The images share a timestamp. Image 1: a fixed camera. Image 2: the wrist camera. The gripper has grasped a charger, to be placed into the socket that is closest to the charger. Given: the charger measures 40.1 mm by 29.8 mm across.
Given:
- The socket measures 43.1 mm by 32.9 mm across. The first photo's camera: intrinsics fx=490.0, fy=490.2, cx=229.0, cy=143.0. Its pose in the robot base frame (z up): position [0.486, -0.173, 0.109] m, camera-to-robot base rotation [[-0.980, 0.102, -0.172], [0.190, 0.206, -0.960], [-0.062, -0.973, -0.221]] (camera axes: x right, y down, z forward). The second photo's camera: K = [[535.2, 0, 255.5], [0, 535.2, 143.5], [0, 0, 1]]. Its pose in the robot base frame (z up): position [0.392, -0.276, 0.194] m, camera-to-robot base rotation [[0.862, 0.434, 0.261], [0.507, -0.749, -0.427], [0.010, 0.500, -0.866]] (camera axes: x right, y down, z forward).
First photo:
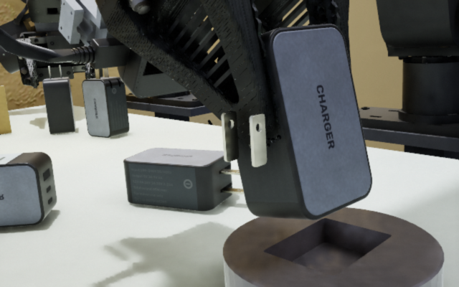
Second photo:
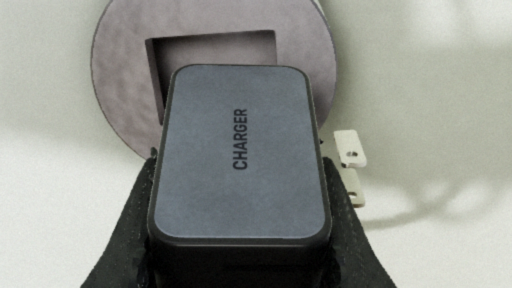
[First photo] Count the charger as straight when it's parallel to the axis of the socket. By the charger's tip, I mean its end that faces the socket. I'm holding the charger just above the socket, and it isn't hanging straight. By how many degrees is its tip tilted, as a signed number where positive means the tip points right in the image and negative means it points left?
10°
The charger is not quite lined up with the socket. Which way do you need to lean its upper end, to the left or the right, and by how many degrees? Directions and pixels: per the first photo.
To the right, 10°
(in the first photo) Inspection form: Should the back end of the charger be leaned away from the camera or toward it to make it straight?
The back end should be leaned 7° toward the camera.
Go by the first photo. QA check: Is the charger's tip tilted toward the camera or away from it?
The tip is tilted 7° toward the camera.
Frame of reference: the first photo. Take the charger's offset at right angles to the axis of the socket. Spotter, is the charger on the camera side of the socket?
Yes
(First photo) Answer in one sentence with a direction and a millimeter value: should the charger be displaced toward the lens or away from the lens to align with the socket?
It should be displaced 7 mm away from the lens.
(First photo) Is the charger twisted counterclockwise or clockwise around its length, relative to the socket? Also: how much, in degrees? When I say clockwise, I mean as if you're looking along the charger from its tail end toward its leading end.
Clockwise, 6°
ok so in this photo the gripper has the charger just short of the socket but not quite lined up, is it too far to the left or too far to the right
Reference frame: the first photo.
too far to the left
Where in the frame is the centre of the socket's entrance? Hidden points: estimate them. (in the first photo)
(328, 243)
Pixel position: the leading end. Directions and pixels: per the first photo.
(313, 208)
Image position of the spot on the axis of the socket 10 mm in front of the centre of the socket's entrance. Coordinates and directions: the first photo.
(328, 219)
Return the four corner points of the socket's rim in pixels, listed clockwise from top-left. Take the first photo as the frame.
(261, 251), (324, 217), (393, 235), (334, 276)
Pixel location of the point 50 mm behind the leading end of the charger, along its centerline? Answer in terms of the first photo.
(286, 78)
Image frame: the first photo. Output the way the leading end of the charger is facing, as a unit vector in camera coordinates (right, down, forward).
[0.21, 0.98, 0.06]
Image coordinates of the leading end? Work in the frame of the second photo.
(240, 102)
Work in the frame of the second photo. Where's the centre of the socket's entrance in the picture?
(214, 80)
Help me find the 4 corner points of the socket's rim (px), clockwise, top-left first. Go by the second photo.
(144, 38), (275, 29), (280, 118), (160, 126)
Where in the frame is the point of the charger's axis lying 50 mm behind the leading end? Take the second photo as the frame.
(239, 227)
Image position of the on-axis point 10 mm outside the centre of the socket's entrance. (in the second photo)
(213, 92)
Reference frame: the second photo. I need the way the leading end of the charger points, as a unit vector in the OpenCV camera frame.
[-0.02, -0.67, 0.74]
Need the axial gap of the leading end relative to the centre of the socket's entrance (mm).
17 mm
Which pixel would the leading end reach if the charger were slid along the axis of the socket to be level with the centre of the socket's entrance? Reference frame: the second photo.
(240, 80)
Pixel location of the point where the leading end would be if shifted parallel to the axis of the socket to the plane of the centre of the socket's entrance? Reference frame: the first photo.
(314, 250)
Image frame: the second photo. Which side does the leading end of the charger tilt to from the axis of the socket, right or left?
Left
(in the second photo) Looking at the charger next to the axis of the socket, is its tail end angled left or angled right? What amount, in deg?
Right, 2°
